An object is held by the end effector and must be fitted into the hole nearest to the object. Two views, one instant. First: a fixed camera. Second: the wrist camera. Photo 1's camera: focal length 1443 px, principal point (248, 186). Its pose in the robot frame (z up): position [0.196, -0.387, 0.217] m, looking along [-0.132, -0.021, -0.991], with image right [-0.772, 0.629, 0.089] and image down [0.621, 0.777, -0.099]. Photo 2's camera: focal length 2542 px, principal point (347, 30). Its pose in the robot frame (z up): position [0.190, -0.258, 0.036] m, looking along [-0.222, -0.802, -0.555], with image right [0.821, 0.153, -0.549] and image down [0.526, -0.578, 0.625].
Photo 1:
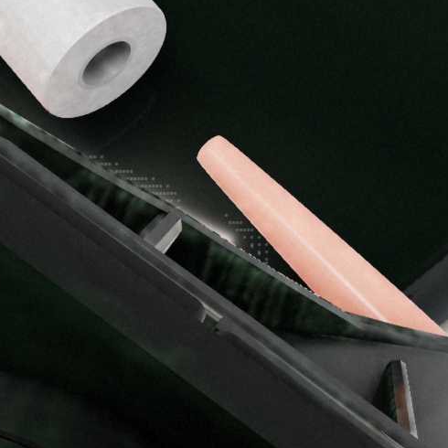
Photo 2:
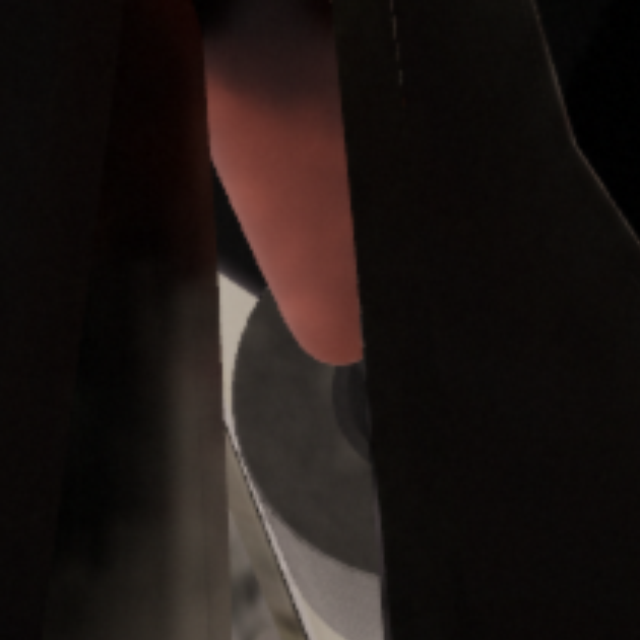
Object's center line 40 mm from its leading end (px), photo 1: (359, 296)
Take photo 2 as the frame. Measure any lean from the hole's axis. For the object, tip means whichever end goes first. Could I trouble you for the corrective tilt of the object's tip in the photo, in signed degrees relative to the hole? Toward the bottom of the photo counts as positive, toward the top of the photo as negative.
-5°
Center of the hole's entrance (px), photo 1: (106, 63)
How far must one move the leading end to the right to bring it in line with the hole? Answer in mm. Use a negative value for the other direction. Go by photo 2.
5.0
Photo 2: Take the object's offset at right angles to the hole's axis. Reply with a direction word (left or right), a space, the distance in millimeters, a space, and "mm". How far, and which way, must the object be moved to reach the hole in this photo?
right 5.0 mm
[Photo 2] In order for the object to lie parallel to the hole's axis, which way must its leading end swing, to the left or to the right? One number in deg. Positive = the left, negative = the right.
1
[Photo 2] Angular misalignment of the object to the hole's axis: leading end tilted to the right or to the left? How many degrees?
Right, 1°
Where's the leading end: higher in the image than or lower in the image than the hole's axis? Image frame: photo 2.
Lower
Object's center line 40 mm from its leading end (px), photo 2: (295, 78)
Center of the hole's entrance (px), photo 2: (421, 390)
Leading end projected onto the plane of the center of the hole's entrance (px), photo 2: (355, 408)
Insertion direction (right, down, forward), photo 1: [-0.62, -0.70, 0.35]
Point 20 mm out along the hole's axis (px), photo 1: (169, 135)
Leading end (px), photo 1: (205, 144)
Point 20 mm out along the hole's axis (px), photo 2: (419, 330)
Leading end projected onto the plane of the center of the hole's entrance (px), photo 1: (116, 43)
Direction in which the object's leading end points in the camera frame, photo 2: [0.06, 0.42, 0.90]
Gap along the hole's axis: 27.7 mm
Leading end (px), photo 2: (341, 325)
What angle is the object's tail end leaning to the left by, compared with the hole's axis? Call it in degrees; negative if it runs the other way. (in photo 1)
-3
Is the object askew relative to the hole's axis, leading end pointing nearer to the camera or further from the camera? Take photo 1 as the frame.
Nearer
